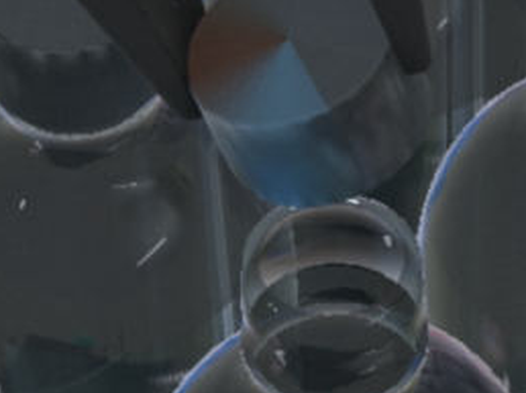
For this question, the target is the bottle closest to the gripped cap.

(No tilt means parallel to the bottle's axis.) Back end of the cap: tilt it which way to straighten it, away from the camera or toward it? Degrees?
Away from the camera, 3°
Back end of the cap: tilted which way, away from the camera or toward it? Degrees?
Toward the camera, 3°
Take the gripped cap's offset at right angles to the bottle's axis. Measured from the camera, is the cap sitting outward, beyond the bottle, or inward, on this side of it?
Inward
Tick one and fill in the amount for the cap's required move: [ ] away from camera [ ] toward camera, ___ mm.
Away from camera, 2.4 mm
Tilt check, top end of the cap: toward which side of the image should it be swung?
Right
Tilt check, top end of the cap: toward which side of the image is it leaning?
Left
